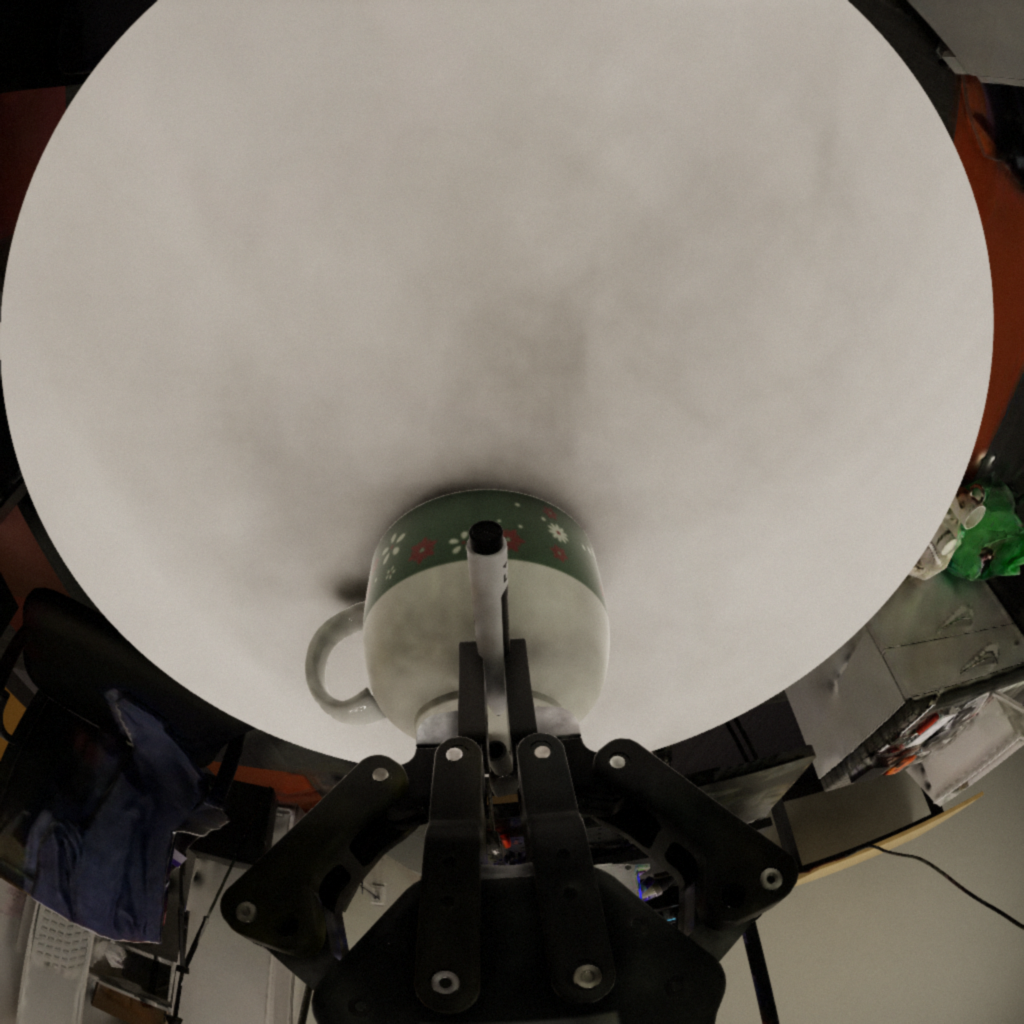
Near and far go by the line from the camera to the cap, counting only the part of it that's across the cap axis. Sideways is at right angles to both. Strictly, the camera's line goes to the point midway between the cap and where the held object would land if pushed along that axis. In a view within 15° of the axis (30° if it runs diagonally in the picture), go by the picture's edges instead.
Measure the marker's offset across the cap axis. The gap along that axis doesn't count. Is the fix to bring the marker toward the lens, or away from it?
Away from the lens, 4.2 mm.

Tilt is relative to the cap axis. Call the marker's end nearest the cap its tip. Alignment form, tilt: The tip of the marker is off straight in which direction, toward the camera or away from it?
The tip is off straight by 4° away from the camera.

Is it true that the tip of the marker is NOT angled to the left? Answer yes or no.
no

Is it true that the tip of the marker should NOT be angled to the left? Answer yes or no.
yes

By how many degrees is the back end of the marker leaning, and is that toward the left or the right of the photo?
9°, toward the right.

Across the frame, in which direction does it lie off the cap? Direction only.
right
